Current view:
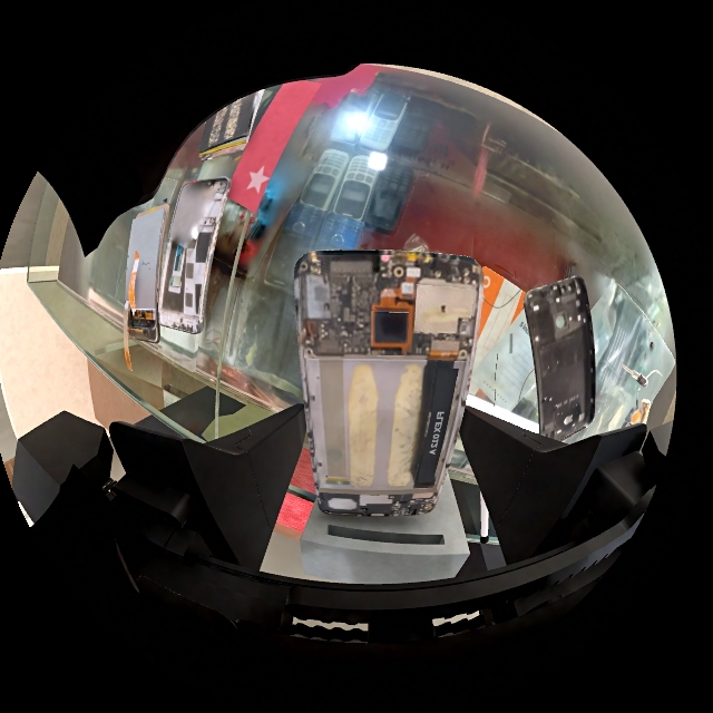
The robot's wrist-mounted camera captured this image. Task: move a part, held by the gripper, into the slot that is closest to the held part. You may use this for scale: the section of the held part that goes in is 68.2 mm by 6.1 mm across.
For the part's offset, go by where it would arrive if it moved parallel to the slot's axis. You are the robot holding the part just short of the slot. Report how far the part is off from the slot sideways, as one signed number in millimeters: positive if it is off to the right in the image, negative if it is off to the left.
-9 mm

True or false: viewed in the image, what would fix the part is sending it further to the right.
True

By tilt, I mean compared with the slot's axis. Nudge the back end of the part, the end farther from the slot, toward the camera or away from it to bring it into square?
Away from it

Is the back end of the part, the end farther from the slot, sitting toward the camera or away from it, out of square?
Toward the camera

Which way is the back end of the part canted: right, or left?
It's canted left.

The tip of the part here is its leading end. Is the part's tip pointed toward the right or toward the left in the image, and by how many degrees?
Toward the right, 2°

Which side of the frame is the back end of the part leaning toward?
Left

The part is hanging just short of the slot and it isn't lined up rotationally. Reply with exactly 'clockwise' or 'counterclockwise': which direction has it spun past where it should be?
counterclockwise

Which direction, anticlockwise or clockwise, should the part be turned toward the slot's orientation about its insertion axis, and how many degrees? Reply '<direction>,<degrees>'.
clockwise,5

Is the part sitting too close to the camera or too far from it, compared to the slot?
Too far

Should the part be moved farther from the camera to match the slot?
No

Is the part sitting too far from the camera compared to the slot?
Yes
